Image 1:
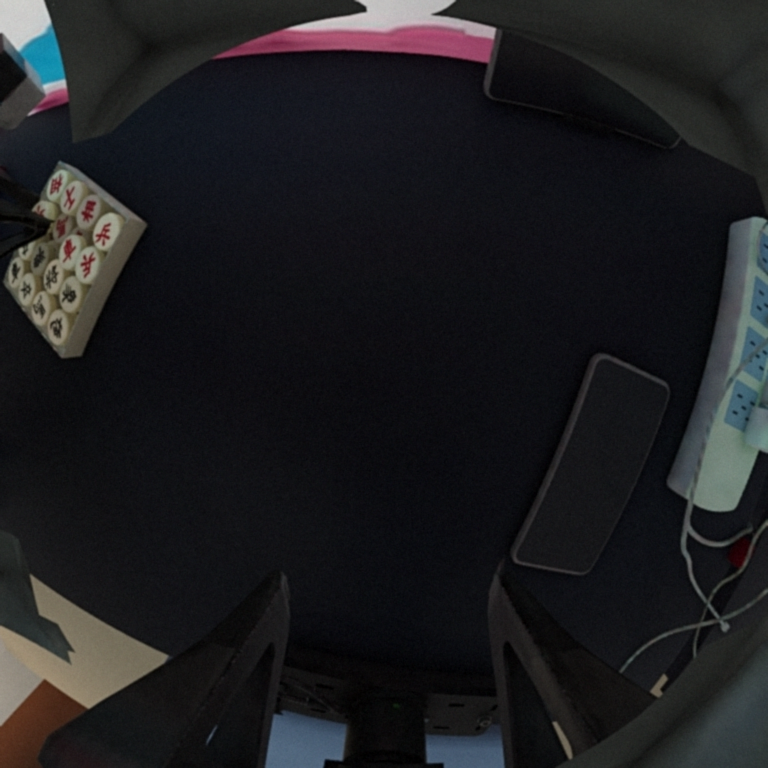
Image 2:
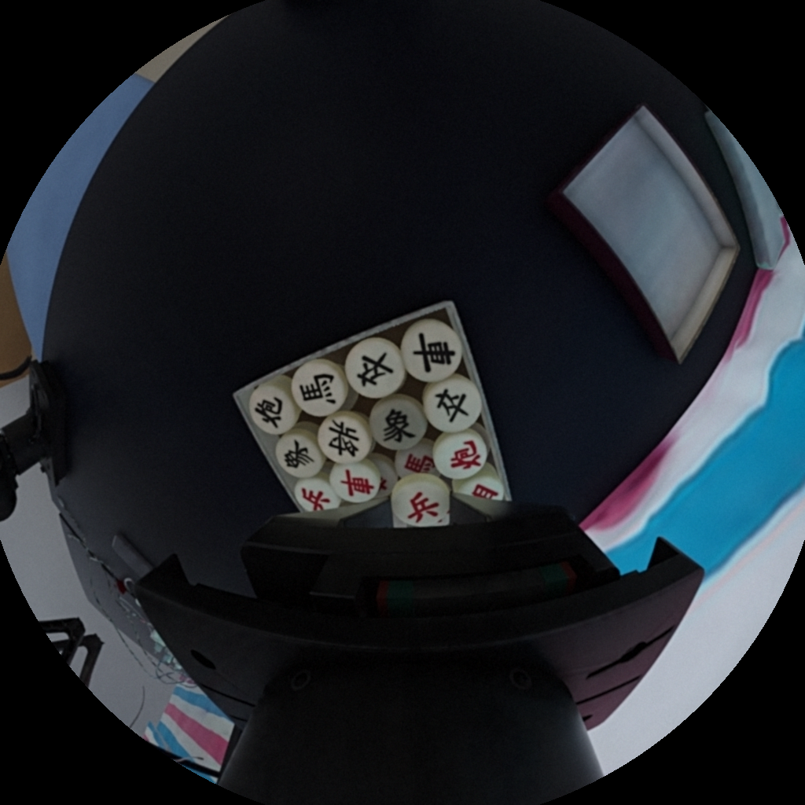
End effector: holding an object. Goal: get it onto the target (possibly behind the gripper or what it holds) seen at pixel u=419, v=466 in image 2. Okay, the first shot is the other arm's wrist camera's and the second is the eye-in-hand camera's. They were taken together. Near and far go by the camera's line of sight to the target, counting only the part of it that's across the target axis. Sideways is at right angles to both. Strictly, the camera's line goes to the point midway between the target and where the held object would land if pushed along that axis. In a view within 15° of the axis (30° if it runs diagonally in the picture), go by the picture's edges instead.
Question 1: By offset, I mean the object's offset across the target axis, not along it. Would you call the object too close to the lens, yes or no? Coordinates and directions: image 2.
No

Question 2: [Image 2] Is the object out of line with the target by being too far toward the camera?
No

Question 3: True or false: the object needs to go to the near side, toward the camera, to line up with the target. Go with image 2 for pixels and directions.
True
